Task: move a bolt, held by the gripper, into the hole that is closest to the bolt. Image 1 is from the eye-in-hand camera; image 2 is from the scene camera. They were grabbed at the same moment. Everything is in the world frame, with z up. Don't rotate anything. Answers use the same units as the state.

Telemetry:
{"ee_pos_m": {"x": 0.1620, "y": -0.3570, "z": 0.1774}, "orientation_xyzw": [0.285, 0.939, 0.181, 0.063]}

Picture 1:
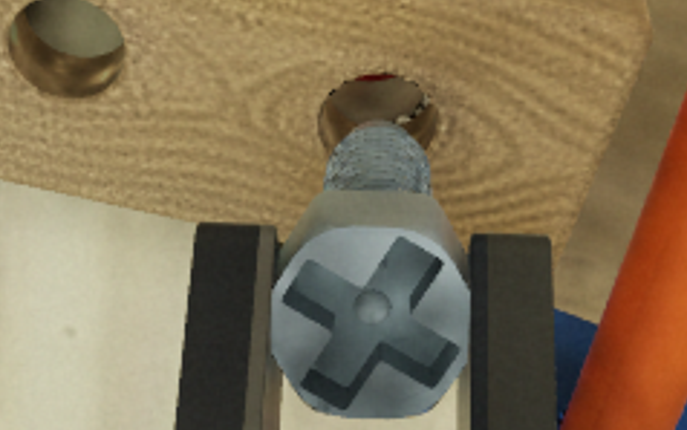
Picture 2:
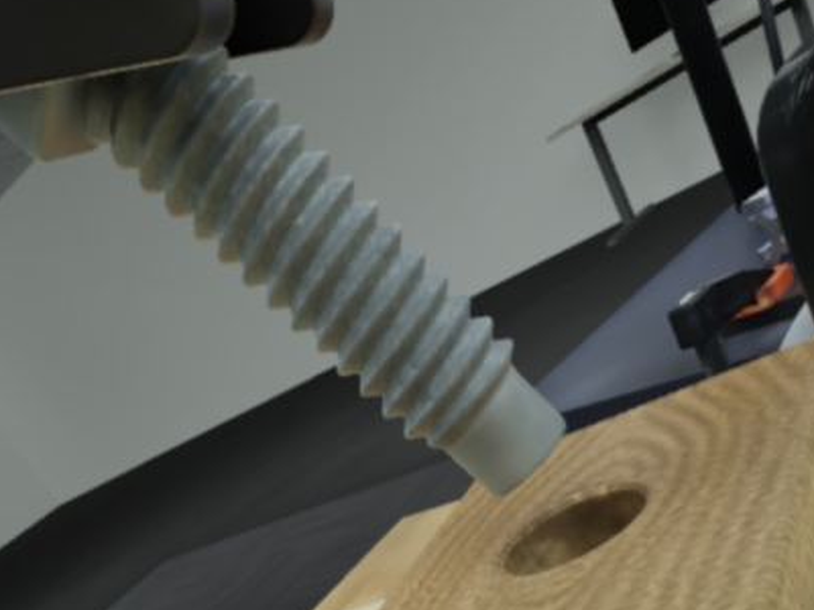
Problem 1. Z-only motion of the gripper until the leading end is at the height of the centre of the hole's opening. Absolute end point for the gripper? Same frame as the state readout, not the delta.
{"x": 0.1620, "y": -0.3570, "z": 0.1707}
